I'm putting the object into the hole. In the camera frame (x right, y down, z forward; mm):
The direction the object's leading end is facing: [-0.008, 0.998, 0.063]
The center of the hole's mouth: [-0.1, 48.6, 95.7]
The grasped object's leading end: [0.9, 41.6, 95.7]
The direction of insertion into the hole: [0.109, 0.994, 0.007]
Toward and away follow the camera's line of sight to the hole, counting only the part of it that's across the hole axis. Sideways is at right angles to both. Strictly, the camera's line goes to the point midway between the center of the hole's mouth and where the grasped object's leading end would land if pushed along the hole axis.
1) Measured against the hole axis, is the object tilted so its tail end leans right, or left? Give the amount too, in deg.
7° right
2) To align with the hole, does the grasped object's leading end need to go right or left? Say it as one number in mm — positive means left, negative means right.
2
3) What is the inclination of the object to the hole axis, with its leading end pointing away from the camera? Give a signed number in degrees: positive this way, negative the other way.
4
